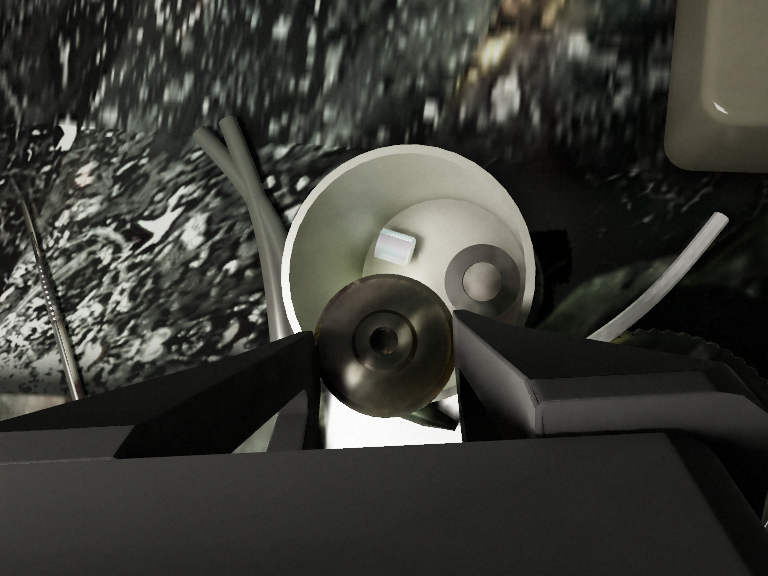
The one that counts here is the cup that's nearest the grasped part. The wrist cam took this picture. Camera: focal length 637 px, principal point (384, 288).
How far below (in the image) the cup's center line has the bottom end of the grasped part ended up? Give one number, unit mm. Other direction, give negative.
16.1
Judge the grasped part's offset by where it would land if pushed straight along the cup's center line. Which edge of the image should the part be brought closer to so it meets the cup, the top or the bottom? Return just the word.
top
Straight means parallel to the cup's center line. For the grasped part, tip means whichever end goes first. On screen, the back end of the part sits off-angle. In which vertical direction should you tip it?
Down
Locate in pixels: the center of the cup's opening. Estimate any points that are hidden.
(401, 274)
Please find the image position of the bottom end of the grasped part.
(386, 346)
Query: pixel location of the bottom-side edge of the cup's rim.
(401, 396)
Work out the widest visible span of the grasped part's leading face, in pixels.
142 px
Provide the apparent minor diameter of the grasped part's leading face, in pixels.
138 px
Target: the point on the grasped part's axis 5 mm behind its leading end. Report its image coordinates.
(384, 342)
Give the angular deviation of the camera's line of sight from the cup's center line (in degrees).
14 deg
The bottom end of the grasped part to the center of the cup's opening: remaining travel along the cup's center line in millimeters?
Hard to tell when looking along the axis: roughly 0 to 12 mm. A side view would help.
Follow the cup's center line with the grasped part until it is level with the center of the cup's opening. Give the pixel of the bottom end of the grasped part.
(394, 344)
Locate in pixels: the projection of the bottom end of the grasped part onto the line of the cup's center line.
(394, 272)
